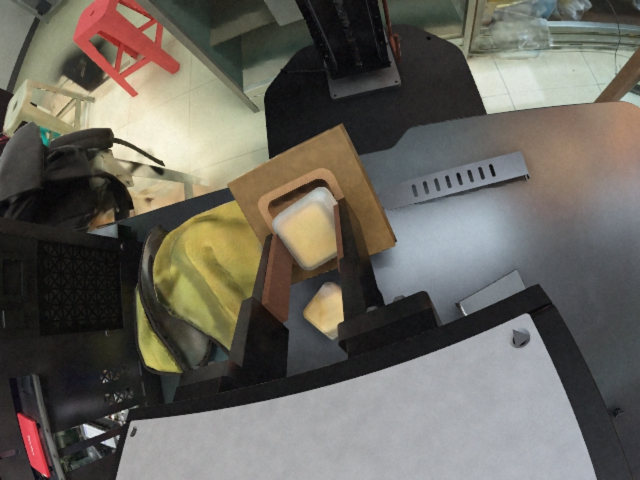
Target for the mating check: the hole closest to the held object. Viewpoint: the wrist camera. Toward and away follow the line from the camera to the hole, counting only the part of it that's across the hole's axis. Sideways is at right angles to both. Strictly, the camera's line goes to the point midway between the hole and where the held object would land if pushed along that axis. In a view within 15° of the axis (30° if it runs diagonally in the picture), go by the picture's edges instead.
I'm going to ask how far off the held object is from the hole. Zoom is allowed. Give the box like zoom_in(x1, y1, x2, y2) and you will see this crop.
zoom_in(220, 120, 420, 320)
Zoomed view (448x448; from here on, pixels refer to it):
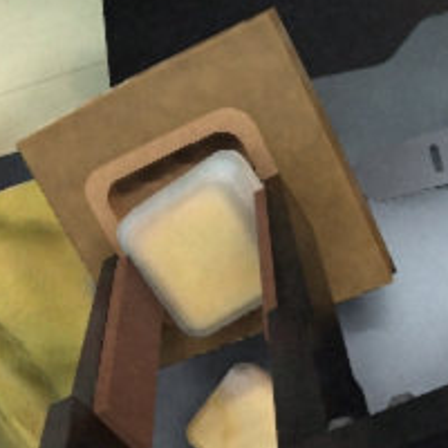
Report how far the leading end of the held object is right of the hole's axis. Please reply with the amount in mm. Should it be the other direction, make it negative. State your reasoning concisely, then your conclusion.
Leading end at (216, 238), hole at (199, 223)
Gap along the axis ≈ 5.4 mm
Pushed straight in, it lands at (219, 230)
Its miss has a component of 20.6 px right
Scale that way ≈ 4.13 px/mm
Offset = 20.6 / 4.13 = 5.0 mm
So: 5.0
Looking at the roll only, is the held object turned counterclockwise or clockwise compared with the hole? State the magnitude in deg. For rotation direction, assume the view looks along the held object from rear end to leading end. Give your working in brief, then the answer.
Across its leading end, its midline runs from (174, 179) to (256, 295)
Matched to the hole, that would run from (183, 174) to (247, 300)
So it's rolled about 9° counterclockwise
So: 9° counterclockwise
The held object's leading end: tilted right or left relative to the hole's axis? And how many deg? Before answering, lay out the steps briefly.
Leading end at (216, 238)
10 mm back along its center line: (208, 252)
If it were straight, that would be at (209, 255)
The difference has a component of 1.9 px left
At about 4.48 px/mm, that's 1.9 / 4.48 = 0.4 mm
Its rear end leans asin(0.4 / 10) = 2° that way, so its leading end points right
So: 2° right
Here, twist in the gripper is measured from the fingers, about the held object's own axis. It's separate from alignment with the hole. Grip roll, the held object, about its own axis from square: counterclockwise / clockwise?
counterclockwise
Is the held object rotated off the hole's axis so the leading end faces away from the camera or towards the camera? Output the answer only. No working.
away
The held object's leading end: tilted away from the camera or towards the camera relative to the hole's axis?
away
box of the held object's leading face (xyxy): [119, 140, 315, 328]
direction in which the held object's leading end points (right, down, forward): [0.16, -0.35, 0.92]
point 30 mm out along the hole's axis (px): (174, 276)
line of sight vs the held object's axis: 21°
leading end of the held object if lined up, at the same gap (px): (195, 232)
